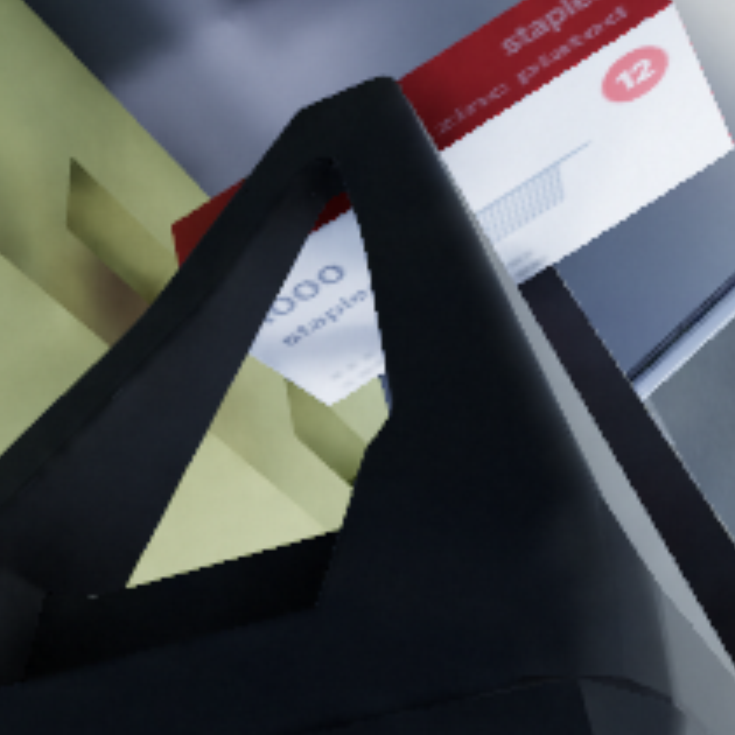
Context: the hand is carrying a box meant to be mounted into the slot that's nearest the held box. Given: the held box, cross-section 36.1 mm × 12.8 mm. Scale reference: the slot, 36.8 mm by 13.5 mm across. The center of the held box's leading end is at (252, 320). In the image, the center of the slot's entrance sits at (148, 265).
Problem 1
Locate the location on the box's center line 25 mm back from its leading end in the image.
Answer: (411, 219)
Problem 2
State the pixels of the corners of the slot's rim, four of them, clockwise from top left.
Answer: (70, 155), (215, 296), (223, 371), (65, 227)
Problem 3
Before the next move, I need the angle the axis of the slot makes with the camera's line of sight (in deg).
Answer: 67°
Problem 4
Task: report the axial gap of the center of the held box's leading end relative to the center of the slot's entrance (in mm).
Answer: 12 mm
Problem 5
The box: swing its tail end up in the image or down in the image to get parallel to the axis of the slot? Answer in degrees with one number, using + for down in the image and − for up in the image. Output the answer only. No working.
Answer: 1
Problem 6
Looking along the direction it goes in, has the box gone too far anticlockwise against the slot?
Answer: Yes
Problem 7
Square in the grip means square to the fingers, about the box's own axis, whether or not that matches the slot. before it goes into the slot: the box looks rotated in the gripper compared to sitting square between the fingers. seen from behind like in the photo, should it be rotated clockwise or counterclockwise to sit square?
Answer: clockwise
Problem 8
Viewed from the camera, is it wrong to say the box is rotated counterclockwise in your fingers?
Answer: No
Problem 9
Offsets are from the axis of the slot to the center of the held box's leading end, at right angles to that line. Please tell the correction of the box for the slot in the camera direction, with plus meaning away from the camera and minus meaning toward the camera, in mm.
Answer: +6 mm
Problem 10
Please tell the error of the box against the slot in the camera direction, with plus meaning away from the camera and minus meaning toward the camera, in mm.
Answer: -6 mm
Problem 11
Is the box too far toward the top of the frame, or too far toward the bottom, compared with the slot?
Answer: Too far toward the bottom
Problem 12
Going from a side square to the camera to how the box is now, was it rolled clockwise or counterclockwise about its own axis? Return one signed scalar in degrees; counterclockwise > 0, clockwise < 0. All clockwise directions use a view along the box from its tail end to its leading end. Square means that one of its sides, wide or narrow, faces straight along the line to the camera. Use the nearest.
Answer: -33
